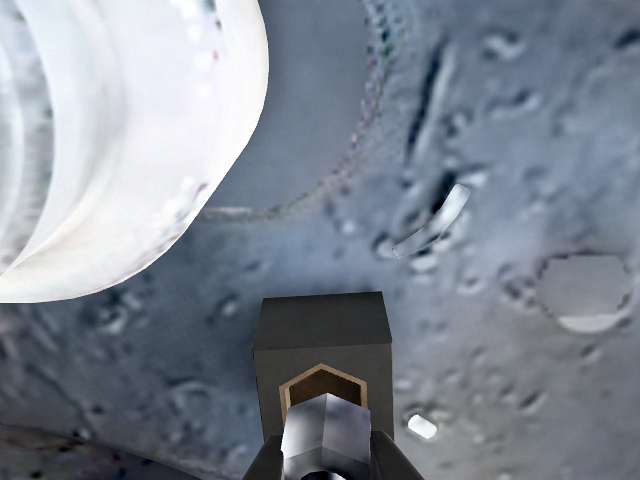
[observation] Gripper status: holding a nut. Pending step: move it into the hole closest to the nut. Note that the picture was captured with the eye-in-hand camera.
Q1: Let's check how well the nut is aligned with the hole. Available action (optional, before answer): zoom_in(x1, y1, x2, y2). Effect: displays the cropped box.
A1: zoom_in(200, 200, 480, 480)
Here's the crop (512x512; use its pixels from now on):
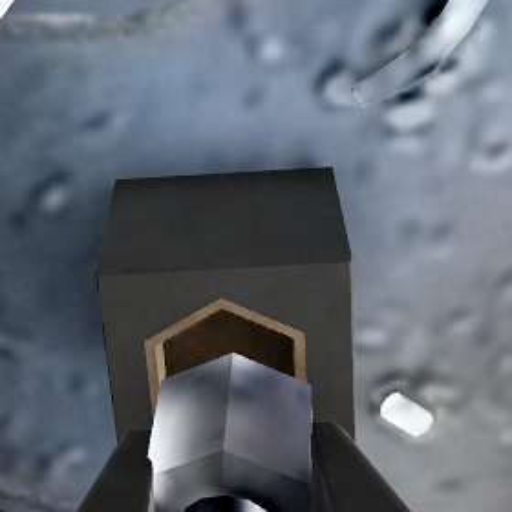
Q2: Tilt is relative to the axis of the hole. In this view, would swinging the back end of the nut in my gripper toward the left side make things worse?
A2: Yes
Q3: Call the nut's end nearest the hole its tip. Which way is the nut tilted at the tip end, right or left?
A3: Right
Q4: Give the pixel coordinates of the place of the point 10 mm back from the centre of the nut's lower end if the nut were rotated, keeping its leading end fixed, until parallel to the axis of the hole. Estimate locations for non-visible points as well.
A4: (238, 483)
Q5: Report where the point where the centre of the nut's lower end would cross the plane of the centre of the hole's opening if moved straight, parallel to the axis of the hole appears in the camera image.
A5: (236, 317)
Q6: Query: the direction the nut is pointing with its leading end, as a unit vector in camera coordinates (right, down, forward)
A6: [0.09, -0.55, 0.83]
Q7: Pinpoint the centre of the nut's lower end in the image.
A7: (237, 411)
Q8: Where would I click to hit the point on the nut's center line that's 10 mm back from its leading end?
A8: (229, 500)
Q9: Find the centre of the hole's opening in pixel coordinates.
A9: (227, 375)
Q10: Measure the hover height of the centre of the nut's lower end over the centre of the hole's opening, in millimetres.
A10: 16 mm
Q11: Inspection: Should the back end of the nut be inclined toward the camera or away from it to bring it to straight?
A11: The back end should be inclined 13° toward the camera.
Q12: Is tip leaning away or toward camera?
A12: toward
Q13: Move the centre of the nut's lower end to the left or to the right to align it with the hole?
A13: left
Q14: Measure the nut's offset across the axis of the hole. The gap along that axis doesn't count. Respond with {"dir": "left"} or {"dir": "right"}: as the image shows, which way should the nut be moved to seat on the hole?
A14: {"dir": "left"}
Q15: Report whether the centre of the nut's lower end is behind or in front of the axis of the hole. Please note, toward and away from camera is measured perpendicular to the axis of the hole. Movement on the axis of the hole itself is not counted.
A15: in front
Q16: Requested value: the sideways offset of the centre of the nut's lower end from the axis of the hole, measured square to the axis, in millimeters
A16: 8 mm
